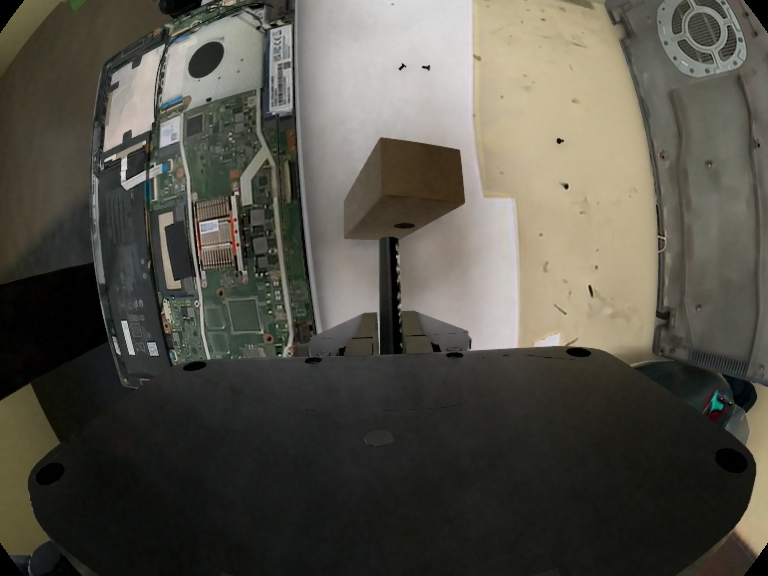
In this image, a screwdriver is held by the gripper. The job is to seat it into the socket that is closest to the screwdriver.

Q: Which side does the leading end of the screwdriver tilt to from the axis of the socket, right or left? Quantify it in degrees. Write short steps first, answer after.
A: Leading end at (388, 239)
30 mm back along its center line: (390, 304)
If it were straight, that would be at (390, 304)
The difference has a component of 0.6 px right
At about 2.2 px/mm, that's 0.6 / 2.2 = 0.3 mm
Its rear end leans asin(0.3 / 30) = 1° that way, so its leading end points left
=> Left, 1°
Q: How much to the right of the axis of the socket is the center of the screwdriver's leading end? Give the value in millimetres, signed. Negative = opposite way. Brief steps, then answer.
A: Leading end at (388, 239), socket at (404, 225)
Gap along the axis ≈ 6.8 mm
Pushed straight in, it lands at (388, 225)
Its miss has a component of 16.1 px left
Scale that way ≈ 2.12 px/mm
Offset = 16.1 / 2.12 = 7.6 mm
=> -7.6
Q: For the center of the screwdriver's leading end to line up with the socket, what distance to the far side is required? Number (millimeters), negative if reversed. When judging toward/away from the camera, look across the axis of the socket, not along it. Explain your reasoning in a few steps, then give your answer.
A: Leading end at (388, 239), socket at (404, 225)
Gap along the axis ≈ 6.8 mm
Pushed straight in, it lands at (388, 225)
Its miss has a component of 0.9 px to the near side
Scale that way ≈ 0.49 px/mm
Offset = 0.9 / 0.49 = 1.8 mm
=> +1.8
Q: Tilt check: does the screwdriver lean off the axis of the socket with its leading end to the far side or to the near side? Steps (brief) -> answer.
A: If it were straight, the screwdriver would be seen about 79° from end-on
It's seen about 74° from end-on
Its rear end leans 79 - 74 = 5° to the near side, so its leading end points to the far side
=> Far side
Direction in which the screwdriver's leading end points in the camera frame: [-0.03, -0.99, 0.13]
